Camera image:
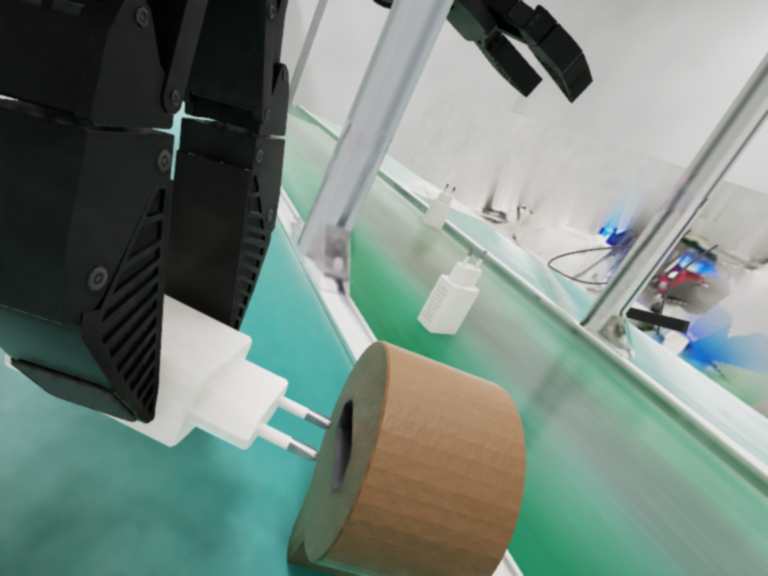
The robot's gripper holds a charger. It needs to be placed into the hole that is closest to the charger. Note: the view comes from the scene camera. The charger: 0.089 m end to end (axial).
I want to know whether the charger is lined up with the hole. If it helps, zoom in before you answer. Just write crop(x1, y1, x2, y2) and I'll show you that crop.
crop(50, 236, 390, 576)
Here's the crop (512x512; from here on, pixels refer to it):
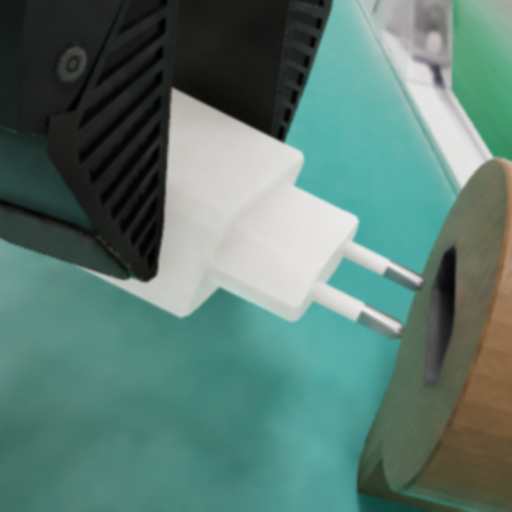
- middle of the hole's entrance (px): x=441, y=307
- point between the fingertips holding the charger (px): x=159, y=202
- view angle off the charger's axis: 88 degrees
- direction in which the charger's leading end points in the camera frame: [0.90, 0.44, 0.00]
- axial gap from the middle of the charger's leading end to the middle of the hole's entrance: 4.9 mm
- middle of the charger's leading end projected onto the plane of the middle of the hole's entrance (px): x=436, y=315
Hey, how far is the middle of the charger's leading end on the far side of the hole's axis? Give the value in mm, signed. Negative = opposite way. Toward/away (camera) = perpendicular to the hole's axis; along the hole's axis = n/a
2.5
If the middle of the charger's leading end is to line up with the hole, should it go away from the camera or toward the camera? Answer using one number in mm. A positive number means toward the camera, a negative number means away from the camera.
2.5
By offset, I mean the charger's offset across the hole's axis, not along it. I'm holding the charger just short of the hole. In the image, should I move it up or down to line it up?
up
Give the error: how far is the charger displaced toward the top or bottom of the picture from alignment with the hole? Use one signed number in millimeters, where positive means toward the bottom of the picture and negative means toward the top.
+1.8 mm
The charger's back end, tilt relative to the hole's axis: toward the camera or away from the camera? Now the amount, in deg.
away, 10 degrees
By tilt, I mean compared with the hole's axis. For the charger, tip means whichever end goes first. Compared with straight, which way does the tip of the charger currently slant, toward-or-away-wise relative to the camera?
Toward the camera
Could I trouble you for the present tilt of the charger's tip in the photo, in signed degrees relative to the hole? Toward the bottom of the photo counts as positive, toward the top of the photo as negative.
+8°
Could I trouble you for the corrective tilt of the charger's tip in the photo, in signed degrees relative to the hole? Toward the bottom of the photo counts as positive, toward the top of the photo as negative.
-8°
